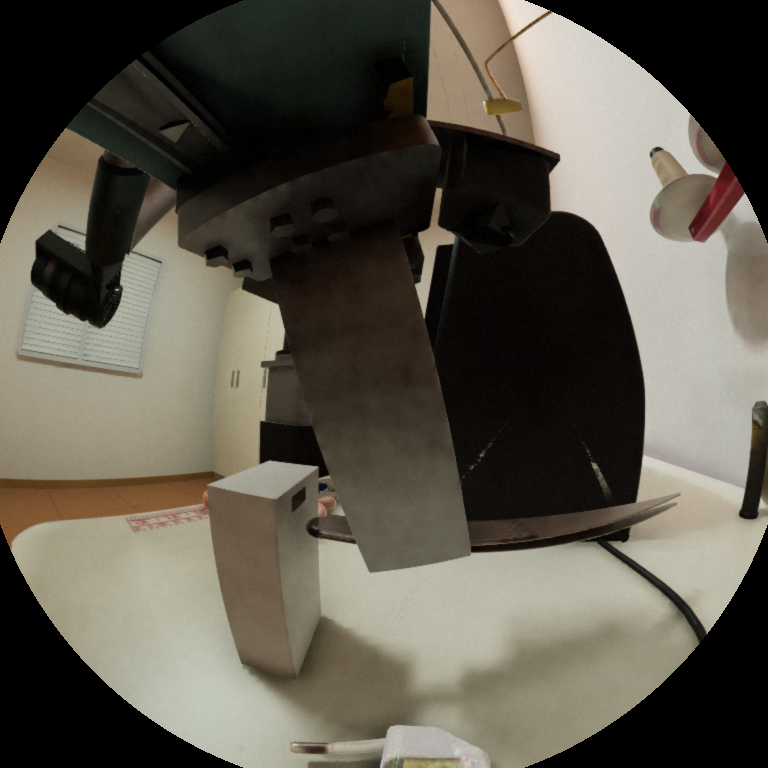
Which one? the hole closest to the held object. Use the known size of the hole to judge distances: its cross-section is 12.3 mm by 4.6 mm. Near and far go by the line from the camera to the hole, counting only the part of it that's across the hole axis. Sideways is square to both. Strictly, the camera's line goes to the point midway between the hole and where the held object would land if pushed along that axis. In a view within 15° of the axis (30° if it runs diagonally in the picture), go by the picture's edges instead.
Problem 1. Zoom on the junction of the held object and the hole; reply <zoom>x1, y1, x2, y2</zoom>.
<zoom>270, 480, 380, 590</zoom>
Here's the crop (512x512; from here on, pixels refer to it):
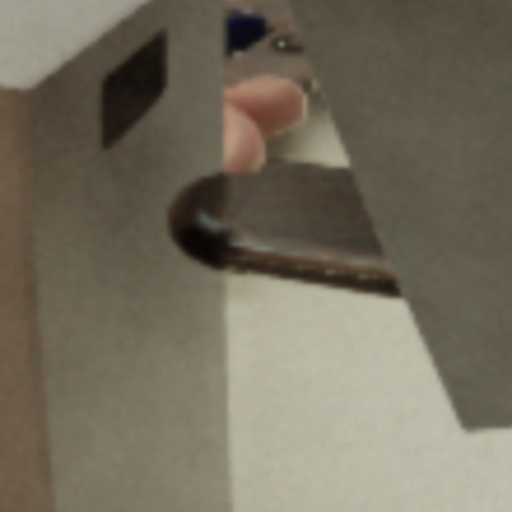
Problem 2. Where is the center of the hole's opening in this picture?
(135, 87)
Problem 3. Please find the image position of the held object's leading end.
(171, 203)
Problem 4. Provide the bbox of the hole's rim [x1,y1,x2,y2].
[100, 25, 166, 158]
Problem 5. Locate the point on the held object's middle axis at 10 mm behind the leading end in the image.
(338, 227)
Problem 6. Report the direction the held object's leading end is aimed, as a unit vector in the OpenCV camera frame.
[-1.00, -0.07, 0.04]
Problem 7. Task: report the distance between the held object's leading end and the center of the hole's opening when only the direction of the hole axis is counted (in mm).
2.5
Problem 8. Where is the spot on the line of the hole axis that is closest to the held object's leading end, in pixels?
(176, 93)
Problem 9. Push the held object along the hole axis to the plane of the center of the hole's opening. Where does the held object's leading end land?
(130, 196)
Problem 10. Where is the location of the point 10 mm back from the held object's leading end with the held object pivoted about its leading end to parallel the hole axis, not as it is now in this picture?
(338, 224)
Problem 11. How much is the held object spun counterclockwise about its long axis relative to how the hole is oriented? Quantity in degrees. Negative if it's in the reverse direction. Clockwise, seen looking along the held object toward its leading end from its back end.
+12
